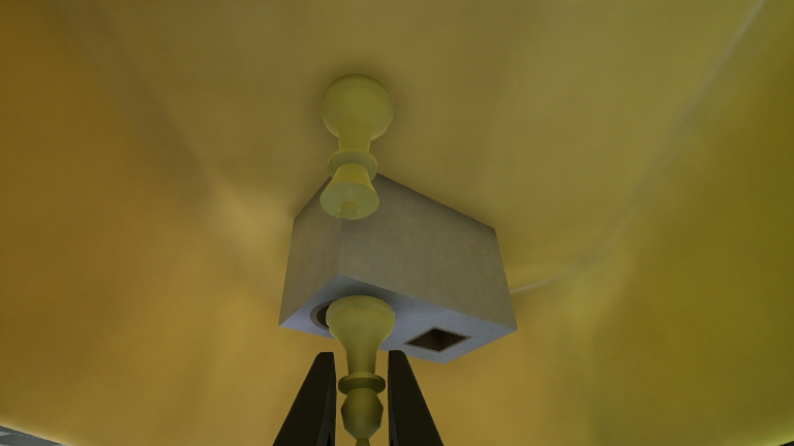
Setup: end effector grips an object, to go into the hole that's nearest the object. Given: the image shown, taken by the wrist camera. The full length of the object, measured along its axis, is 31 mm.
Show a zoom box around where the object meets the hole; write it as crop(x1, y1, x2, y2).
crop(240, 126, 560, 446)
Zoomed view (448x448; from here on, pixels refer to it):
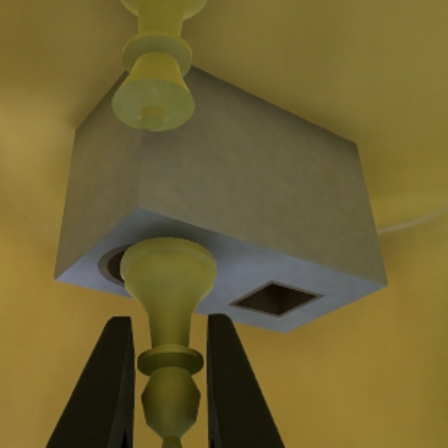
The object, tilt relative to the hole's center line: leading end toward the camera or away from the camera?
Away
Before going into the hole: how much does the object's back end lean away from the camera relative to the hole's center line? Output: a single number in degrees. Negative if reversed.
-7
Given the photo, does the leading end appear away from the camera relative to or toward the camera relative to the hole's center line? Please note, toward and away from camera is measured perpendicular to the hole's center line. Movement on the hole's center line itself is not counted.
Toward
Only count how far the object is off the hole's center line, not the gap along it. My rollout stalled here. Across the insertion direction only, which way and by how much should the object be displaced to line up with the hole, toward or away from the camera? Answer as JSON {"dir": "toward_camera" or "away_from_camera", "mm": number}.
{"dir": "away_from_camera", "mm": 8.2}
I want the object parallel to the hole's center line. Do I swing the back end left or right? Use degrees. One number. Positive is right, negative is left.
0
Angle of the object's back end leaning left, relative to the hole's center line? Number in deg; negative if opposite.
0
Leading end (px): (169, 263)
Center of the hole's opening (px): (157, 269)
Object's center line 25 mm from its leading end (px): (166, 412)
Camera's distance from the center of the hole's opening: 11.3 cm
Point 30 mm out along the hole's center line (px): (151, 447)
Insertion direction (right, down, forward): [-0.04, -0.79, 0.61]
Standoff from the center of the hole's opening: 2.7 mm
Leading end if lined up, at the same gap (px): (156, 282)
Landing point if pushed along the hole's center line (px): (169, 248)
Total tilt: 7°
